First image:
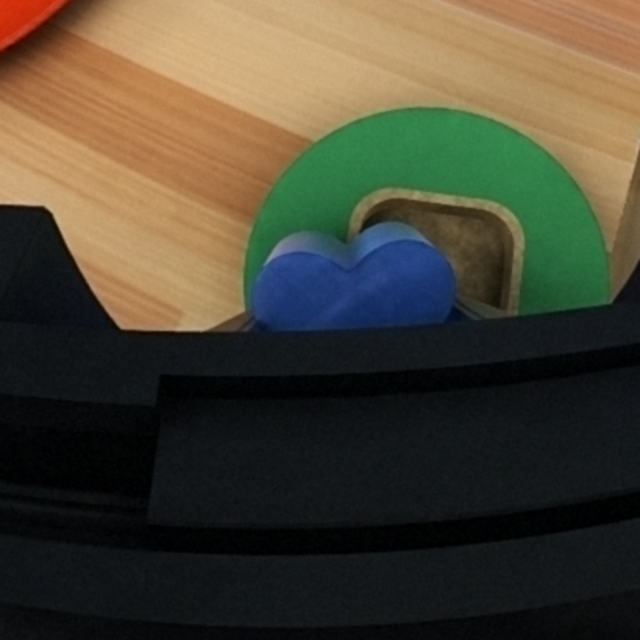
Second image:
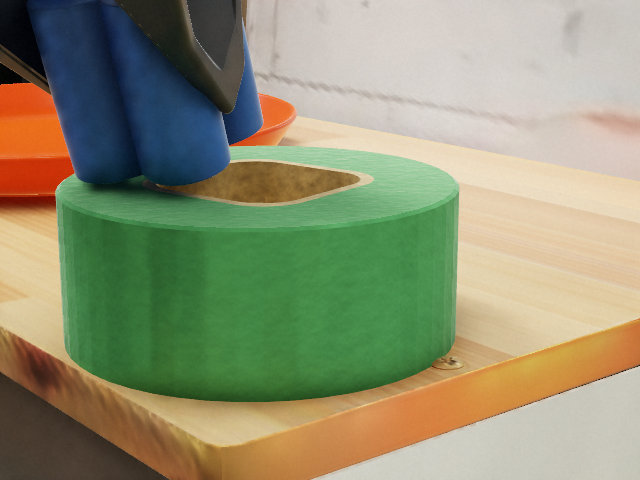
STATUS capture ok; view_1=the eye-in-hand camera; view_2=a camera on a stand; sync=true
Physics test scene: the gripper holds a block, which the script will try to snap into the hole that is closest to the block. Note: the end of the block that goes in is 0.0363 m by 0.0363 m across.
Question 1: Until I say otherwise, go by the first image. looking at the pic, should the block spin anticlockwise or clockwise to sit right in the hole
clockwise

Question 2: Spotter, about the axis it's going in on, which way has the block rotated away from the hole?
Counterclockwise

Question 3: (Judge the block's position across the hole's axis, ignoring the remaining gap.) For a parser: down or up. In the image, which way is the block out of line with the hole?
down

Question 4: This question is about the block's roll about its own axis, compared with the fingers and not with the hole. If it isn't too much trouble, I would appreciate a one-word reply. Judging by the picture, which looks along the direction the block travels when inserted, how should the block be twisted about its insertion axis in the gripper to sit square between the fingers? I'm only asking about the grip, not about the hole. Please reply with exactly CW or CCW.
CW

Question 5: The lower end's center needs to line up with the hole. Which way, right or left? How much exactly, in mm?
right, 19 mm

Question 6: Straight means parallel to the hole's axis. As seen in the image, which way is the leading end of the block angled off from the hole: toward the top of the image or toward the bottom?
top

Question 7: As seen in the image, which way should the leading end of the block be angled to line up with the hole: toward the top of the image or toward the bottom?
bottom

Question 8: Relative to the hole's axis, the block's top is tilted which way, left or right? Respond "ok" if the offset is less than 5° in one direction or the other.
ok

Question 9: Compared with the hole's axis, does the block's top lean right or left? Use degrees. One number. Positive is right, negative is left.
-1
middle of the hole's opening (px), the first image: (432, 278)
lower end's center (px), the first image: (354, 304)
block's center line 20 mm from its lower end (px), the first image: (356, 323)
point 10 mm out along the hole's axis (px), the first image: (438, 272)
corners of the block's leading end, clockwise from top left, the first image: (264, 233), (426, 216), (443, 370), (282, 387)
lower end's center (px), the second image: (170, 147)
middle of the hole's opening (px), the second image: (259, 180)
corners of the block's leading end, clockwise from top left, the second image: (59, 183), (137, 112), (275, 112), (209, 187)
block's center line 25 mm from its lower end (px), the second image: (144, 41)
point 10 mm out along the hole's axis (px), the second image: (258, 135)
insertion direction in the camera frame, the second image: [0.00, 0.97, 0.25]
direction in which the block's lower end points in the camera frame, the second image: [0.16, 0.86, 0.48]
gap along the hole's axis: 7 mm
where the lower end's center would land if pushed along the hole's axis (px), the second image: (171, 178)
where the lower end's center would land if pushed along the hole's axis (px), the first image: (353, 308)

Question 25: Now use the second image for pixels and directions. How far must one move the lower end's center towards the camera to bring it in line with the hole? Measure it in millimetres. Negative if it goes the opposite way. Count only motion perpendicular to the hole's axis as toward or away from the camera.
4

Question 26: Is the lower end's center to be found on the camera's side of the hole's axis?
no

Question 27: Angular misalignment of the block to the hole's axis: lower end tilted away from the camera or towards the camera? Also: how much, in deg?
away, 14°

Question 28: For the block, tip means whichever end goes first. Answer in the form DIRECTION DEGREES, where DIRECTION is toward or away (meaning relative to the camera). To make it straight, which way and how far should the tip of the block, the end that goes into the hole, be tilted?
toward 14
